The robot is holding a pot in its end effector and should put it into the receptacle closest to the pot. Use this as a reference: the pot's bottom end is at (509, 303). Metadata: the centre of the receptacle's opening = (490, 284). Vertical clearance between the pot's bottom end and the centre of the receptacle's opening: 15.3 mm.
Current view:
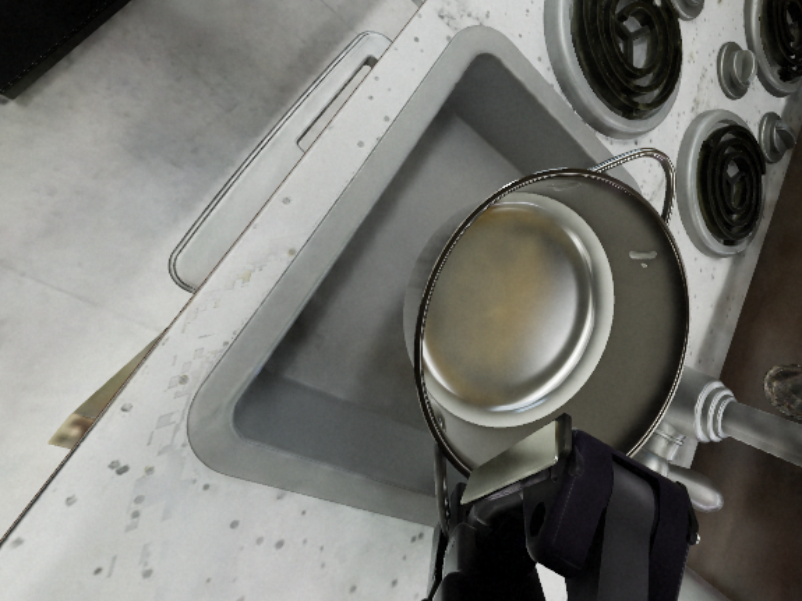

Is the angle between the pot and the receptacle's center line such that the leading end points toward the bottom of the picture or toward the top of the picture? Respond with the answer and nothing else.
up
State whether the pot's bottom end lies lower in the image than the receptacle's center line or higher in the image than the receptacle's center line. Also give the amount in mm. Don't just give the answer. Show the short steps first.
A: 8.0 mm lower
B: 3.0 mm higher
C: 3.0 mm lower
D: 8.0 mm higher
Leading end at (509, 303), receptacle at (490, 284)
Gap along the axis ≈ 15.3 mm
Pushed straight in, it lands at (494, 299)
Its miss has a component of 14.0 px toward the bottom of the picture
Scale that way ≈ 1.74 px/mm
Offset = 14.0 / 1.74 = 8.0 mm
Answer: A
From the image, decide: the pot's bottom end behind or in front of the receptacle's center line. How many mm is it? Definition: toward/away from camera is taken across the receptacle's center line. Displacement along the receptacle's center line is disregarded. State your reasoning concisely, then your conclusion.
Leading end at (509, 303), receptacle at (490, 284)
Gap along the axis ≈ 15.3 mm
Pushed straight in, it lands at (494, 299)
Its miss has a component of 7.6 px away from the viewer
Scale that way ≈ 1.46 px/mm
Offset = 7.6 / 1.46 = 5.2 mm
Answer: behind, 5.2 mm
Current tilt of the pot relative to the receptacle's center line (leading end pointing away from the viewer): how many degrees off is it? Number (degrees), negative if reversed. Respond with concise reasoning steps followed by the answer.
If it were straight, the pot would be seen about 35° from end-on
It's seen about 28° from end-on
Its rear end leans 35 - 28 = 7° toward the viewer, so its leading end points away from the viewer
Answer: 7
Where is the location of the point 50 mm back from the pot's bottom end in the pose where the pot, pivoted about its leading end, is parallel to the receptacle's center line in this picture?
(573, 323)
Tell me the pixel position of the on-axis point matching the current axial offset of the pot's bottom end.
(505, 287)
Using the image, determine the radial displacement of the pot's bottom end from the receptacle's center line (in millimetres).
9.5 mm
